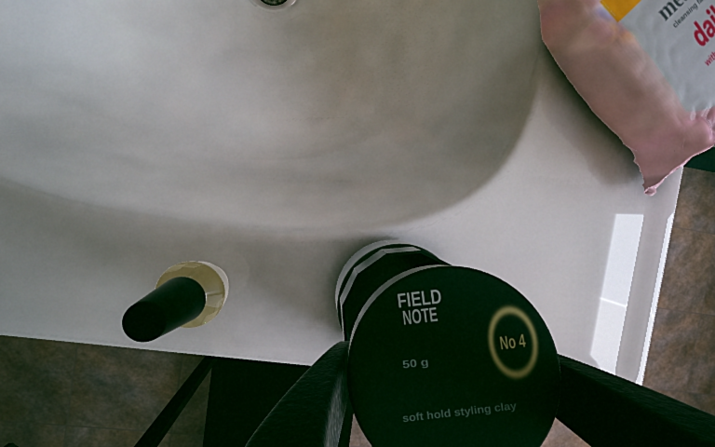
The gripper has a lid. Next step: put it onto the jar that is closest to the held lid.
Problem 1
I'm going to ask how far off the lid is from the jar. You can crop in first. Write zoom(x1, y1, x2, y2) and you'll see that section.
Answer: zoom(230, 117, 560, 447)
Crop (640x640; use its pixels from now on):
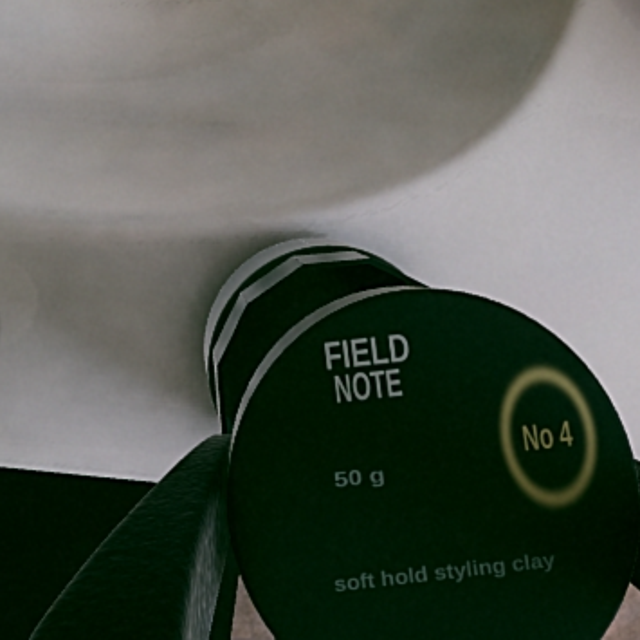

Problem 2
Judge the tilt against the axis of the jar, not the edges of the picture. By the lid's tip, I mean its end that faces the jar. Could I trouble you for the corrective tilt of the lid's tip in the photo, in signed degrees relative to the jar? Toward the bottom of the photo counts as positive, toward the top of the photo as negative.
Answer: -9°

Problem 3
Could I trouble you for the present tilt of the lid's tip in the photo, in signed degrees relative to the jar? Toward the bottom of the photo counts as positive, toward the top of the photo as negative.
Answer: +9°
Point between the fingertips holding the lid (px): [391, 463]

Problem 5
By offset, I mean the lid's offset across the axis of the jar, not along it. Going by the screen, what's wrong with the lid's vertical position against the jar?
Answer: It's low

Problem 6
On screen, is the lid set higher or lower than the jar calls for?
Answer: lower
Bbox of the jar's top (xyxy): [217, 258, 468, 514]
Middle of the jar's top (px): [345, 387]
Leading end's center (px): [406, 465]
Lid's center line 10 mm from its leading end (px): [420, 481]
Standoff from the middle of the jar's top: 29.7 mm
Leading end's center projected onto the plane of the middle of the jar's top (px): [363, 411]
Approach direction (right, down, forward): [-0.11, -0.05, 0.99]

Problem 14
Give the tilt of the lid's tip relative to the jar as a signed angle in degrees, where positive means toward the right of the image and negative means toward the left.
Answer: +6°
